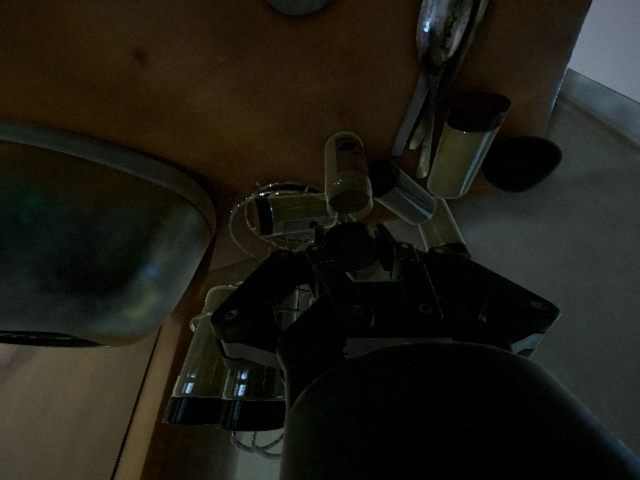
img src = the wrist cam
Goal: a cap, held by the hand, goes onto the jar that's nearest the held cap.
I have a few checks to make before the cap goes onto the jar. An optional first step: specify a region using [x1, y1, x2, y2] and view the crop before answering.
[300, 160, 420, 280]
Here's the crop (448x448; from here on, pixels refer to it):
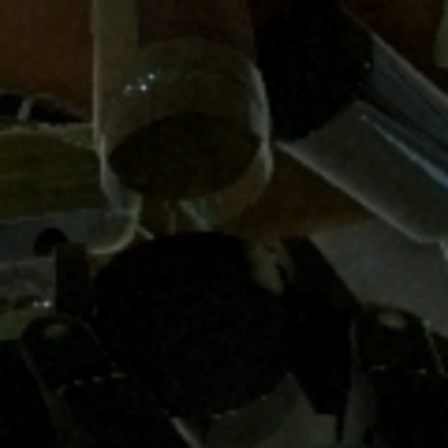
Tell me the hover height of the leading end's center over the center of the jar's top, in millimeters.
45.0 mm
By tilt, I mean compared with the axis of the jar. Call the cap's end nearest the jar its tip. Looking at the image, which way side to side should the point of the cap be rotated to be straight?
Right
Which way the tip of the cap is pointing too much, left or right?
It points too much to the left.
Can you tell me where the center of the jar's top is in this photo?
[182, 149]
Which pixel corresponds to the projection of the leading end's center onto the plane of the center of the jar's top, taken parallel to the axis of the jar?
[171, 156]
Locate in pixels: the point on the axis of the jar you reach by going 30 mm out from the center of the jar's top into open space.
[193, 246]
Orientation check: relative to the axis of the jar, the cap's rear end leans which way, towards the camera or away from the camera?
Towards
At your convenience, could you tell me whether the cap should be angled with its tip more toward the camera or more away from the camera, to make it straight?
Toward
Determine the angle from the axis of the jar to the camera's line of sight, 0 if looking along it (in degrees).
45°
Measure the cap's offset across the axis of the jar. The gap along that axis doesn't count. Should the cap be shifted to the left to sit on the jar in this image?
No
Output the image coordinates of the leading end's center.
[185, 308]
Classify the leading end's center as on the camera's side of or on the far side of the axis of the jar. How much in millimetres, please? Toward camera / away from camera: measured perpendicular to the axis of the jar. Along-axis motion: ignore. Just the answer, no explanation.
Far side, 1.8 mm
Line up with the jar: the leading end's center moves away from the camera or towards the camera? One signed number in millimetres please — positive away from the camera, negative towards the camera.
-1.8
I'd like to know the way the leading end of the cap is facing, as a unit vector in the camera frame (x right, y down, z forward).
[-0.02, -0.71, 0.70]
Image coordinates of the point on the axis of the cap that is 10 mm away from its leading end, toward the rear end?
[191, 343]
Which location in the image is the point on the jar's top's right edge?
[261, 139]
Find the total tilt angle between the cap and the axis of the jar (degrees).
10°
